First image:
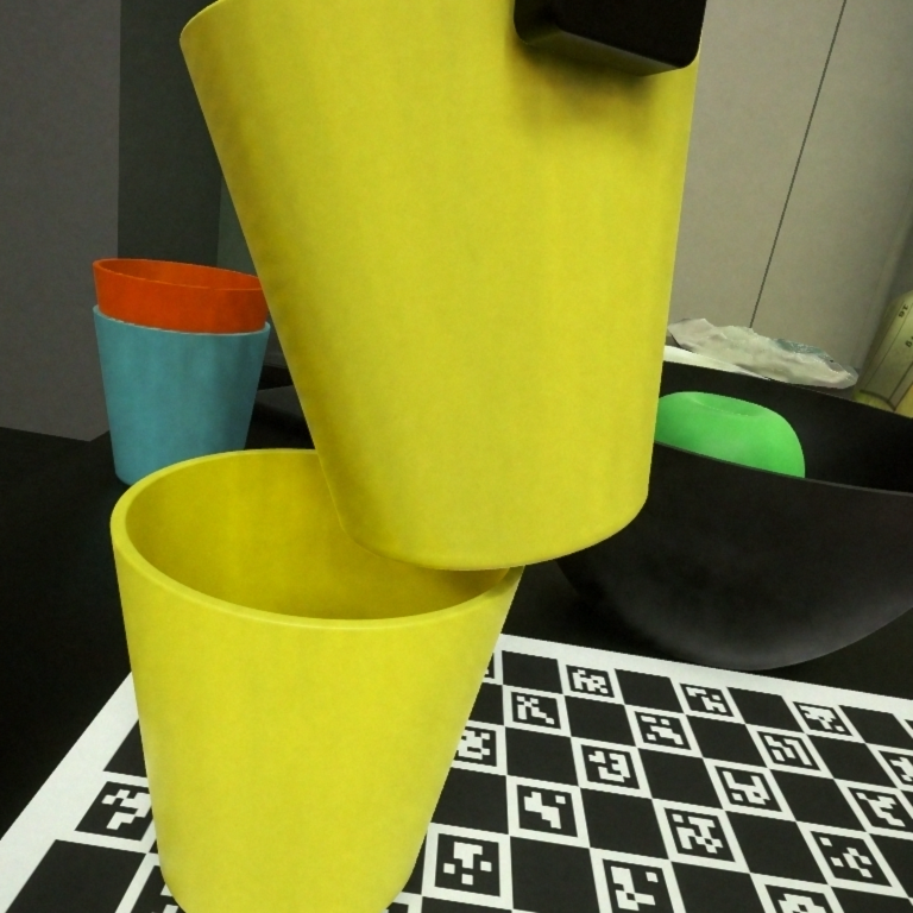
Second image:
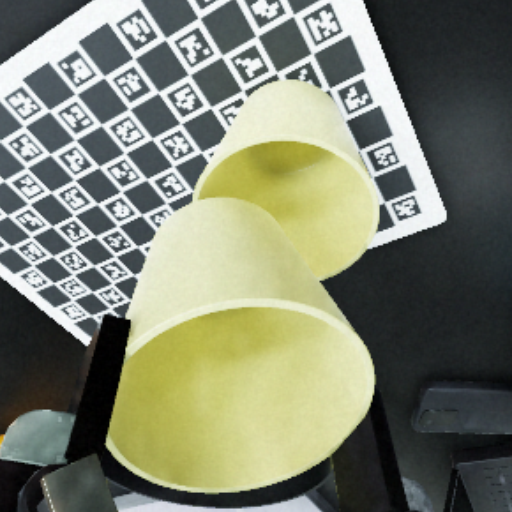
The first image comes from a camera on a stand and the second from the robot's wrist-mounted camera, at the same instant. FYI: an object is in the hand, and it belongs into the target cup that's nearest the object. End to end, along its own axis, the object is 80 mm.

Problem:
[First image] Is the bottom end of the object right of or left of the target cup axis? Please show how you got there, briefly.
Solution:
Leading end at (491, 501), target cup at (330, 516)
Gap along the axis ≈ 8.9 mm
Pushed straight in, it lands at (483, 543)
Its miss has a component of 155.4 px right
Scale that way ≈ 5.11 px/mm
Offset = 155.4 / 5.11 = 30.4 mm
=> right
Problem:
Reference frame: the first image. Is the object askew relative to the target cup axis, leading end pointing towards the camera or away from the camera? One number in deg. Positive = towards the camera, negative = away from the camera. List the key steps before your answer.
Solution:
If it were straight, the object would be seen about 69° from end-on
It's seen about 67° from end-on
Its back end leans 69 - 67 = 2° towards the camera, so its leading end points away from the camera
=> -2
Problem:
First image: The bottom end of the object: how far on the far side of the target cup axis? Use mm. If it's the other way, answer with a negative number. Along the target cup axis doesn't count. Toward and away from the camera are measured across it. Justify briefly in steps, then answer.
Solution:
The first image: leading end at (491, 501), target cup at (330, 516)
The second image: leading end at (219, 257), target cup at (284, 220)
Let g be the gap along the axis, d the offset away from the first image's camera, and s the offset to the right in the first image
s ≈ 30.4 mm
In the first image it looks 5.9 mm out along the axis: 0.91 g + 0.41 d - 0.05 s = 5.9
In the second image it looks -26.6 mm across the axis (right is positive): 0.54 d - 0.84 s = -26.6
Solving: g = 9.0 mm, d = -2.0 mm
=> -2.0
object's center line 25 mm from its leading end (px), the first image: (478, 374)
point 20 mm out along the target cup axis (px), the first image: (342, 419)
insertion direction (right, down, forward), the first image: [-0.16, 0.94, 0.31]
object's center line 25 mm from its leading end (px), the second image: (225, 292)
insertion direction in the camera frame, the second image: [0.05, -0.65, 0.76]
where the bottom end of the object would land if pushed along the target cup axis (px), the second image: (222, 243)
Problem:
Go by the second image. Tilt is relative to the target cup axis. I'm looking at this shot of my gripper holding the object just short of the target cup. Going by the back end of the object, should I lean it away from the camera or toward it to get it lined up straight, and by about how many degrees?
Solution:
Away from the camera, 11°
